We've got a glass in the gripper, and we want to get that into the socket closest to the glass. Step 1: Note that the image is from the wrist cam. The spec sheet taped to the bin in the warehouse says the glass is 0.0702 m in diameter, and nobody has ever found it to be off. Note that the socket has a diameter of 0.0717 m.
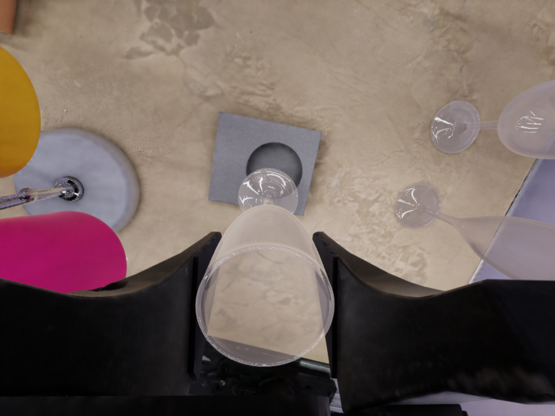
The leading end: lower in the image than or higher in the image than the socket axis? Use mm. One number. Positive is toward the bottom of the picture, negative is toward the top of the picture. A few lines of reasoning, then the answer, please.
Leading end at [268, 197], socket at [274, 171]
Gap along the axis ≈ 30.1 mm
Pushed straight in, it lands at [267, 193]
Its miss has a component of 21.7 px toward the bottom of the picture
Scale that way ≈ 0.78 px/mm
Offset = 21.7 / 0.78 = 27.8 mm
Answer: 27.8
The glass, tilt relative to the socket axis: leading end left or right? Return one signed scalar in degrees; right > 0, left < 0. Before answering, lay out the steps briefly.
Leading end at [268, 197]
50 mm back along its center line: [267, 208]
If it were straight, that would be at [269, 208]
The difference has a component of 1.3 px left
At about 1.01 px/mm, that's 1.3 / 1.01 = 1.3 mm
Its tail end leans asin(1.3 / 50) = 1° that way, so its leading end points right
Answer: 1
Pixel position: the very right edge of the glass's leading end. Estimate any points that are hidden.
[298, 197]
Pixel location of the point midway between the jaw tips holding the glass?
[267, 228]
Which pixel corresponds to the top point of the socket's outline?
[274, 142]
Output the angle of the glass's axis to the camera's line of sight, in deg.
12
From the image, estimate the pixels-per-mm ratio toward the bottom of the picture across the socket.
0.8
